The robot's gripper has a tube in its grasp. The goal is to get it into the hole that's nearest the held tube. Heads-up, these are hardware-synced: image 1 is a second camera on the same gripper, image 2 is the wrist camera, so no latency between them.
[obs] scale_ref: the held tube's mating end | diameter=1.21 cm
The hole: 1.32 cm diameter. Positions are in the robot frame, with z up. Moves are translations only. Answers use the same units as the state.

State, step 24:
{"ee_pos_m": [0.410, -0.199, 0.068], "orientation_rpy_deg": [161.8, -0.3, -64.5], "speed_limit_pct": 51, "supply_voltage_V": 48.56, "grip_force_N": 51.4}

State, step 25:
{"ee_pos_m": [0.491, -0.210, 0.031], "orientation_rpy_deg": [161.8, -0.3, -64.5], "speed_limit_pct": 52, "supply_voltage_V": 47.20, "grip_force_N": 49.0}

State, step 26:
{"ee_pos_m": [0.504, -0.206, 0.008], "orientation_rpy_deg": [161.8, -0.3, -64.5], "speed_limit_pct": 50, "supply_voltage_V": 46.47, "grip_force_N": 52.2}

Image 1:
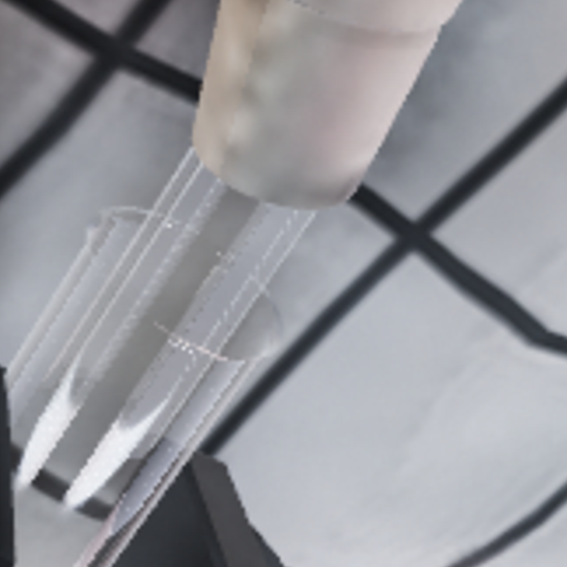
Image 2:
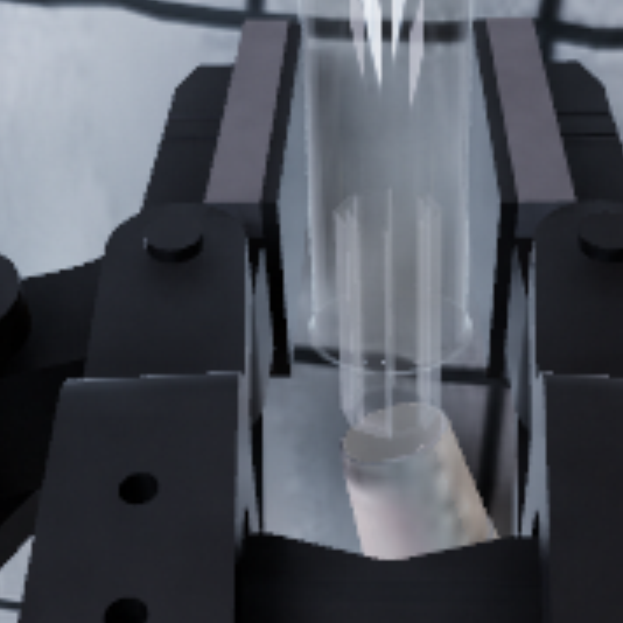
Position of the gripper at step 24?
[0.410, -0.199, 0.068]

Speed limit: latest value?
50%
